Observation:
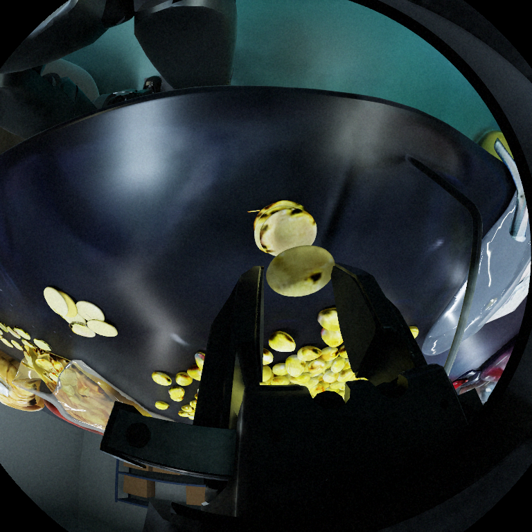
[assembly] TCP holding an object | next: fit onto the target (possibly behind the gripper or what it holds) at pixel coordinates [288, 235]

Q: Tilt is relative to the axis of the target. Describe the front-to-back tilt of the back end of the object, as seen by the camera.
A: Leaning away from the camera
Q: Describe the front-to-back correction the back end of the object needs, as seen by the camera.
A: Leaning toward the camera
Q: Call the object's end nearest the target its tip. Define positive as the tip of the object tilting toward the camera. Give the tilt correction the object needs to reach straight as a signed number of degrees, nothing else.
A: -3.9
